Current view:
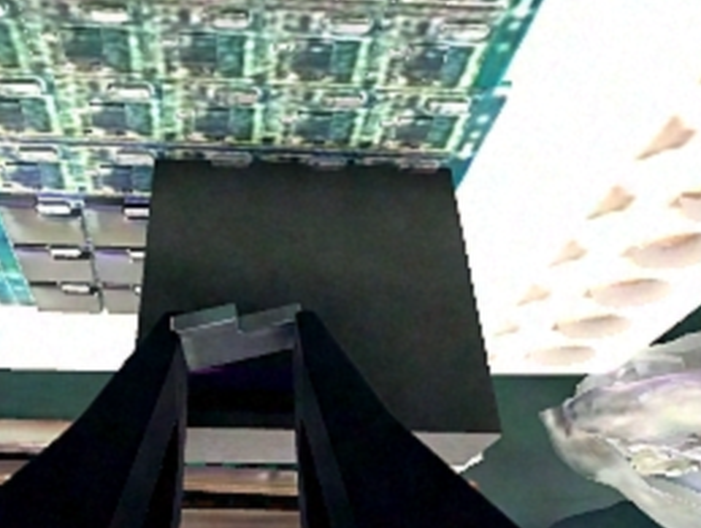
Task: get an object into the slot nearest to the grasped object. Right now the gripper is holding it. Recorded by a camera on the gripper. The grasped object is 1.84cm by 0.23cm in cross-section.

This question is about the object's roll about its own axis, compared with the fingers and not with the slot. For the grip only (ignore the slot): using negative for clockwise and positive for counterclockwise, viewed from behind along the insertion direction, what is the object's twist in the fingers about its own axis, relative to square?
12°

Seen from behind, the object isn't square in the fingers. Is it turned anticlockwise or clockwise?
anticlockwise

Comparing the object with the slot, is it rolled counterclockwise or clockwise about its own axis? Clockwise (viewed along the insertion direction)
Counterclockwise

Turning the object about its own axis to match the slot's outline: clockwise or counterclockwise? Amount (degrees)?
Clockwise, 13 degrees

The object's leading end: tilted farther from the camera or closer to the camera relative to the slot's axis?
Farther

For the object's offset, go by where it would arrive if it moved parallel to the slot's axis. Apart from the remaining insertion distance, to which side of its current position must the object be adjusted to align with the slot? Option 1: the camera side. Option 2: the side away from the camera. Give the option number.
1

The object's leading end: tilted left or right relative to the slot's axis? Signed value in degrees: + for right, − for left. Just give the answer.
3

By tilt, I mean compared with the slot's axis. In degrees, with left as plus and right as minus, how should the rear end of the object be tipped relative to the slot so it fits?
-3°
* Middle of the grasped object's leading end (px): [240, 352]
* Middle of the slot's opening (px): [251, 389]
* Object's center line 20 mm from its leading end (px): [238, 311]
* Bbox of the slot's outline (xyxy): [182, 367, 319, 411]
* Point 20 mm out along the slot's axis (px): [258, 348]
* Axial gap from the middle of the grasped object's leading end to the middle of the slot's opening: 11 mm
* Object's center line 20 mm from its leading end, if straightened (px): [247, 302]
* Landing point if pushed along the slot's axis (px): [237, 375]
